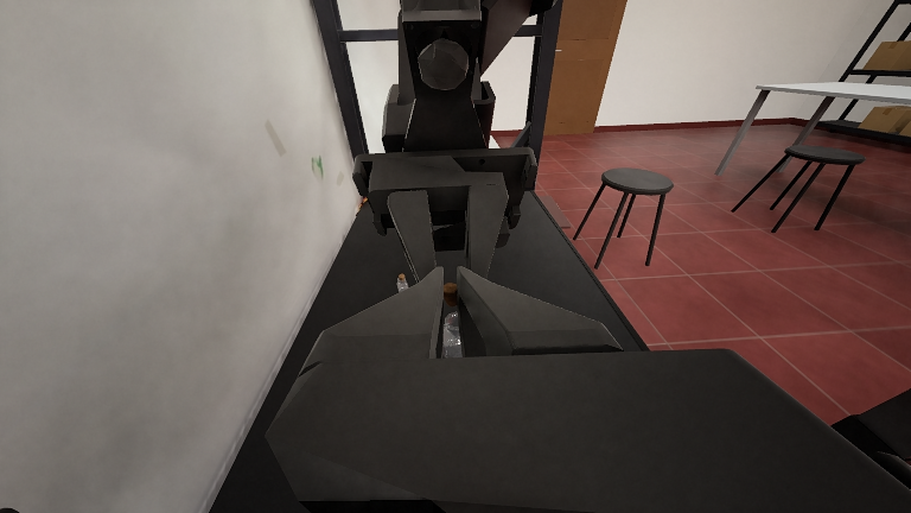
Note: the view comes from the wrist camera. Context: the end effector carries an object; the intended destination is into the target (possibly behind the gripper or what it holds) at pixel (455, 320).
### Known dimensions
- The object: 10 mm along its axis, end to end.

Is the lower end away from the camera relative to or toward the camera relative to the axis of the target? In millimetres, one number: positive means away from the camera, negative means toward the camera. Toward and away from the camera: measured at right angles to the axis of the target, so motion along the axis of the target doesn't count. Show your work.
Lower end at (452, 303), target at (455, 320)
Gap along the axis ≈ 4.0 mm
Pushed straight in, it lands at (453, 309)
Its miss has a component of 10.7 px away from the camera
Scale that way ≈ 1.66 px/mm
Offset = 10.7 / 1.66 = 6.4 mm
=> 6.4
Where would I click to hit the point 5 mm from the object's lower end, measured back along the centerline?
(451, 295)
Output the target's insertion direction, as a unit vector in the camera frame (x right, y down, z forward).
[0.03, 0.80, 0.60]
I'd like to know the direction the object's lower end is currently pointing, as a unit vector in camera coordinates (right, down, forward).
[0.15, 0.83, 0.53]
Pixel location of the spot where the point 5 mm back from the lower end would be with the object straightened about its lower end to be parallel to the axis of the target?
(452, 296)
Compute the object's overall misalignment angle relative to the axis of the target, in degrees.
8°
